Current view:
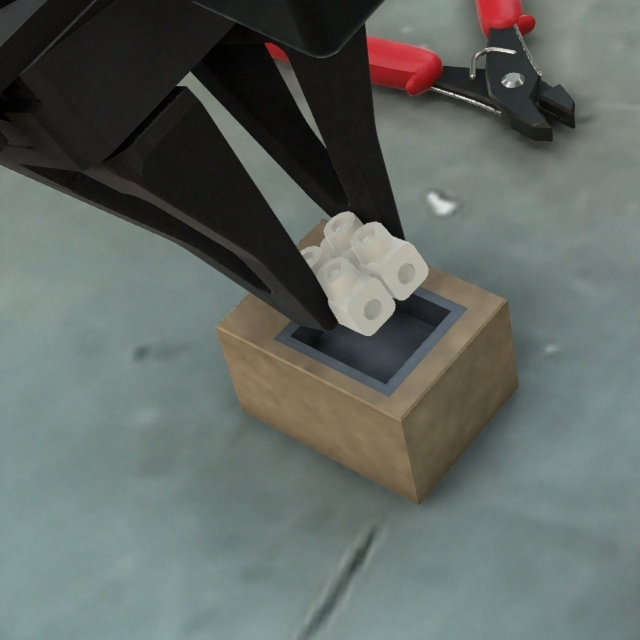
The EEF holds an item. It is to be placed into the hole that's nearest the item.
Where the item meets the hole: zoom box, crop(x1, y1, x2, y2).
crop(240, 230, 520, 510)
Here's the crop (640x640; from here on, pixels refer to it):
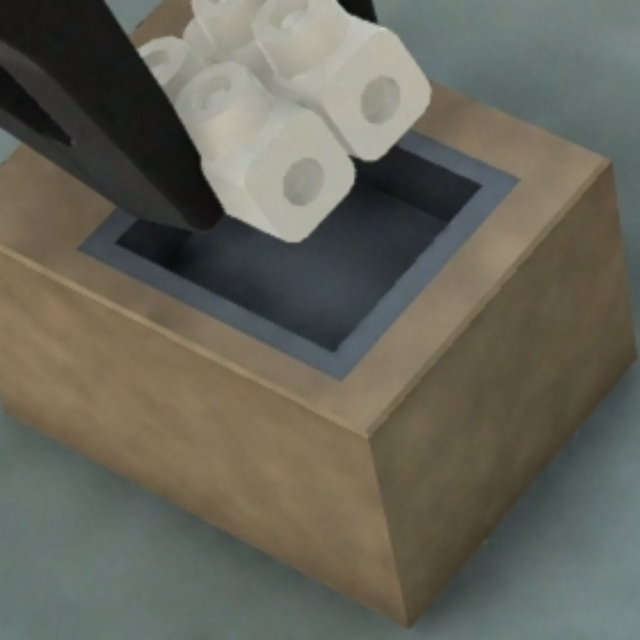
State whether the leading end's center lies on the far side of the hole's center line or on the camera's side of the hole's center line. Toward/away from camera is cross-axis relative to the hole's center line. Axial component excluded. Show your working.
Leading end at [294, 142], hole at [297, 214]
Gap along the axis ≈ 8.8 mm
Pushed straight in, it lands at [307, 203]
Its miss has a component of 8.7 px away from the camera
Scale that way ≈ 7.55 px/mm
Offset = 8.7 / 7.55 = 1.2 mm
Answer: far side
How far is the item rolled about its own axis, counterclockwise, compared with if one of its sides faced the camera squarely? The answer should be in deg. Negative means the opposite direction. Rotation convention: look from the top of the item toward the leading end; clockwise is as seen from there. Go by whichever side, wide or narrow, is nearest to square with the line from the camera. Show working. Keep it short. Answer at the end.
Across its leading end, its midline runs from [223, 217] to [364, 68]
Square to the camera, that would run from [208, 205] to [380, 80]
So it's rolled about 18° counterclockwise
Answer: +18
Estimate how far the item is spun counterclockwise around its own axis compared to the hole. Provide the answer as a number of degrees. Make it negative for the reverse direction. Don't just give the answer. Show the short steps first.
Across its leading end, its midline runs from [223, 217] to [364, 68]
Matched to the hole, that would run from [234, 221] to [353, 65]
So it's rolled about 10° clockwise
Answer: -10
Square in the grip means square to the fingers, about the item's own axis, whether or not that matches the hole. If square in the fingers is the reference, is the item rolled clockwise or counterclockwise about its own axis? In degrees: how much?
clockwise, 5 degrees
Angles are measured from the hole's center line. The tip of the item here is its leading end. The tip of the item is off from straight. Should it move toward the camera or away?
away
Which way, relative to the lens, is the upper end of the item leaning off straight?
Away from the lens
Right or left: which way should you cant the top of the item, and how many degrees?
Right, 19 degrees
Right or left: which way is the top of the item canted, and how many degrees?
Left, 19 degrees
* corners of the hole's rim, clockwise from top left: [264, 85], [483, 185], [333, 352], [113, 243]
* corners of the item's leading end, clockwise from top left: [295, 40], [437, 97], [293, 251], [156, 186]
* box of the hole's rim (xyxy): [113, 85, 483, 352]
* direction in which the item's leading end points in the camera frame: [0.50, 0.66, 0.56]
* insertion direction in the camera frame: [0.17, 0.66, 0.73]
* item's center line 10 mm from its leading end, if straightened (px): [278, 71]
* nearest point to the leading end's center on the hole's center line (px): [284, 153]
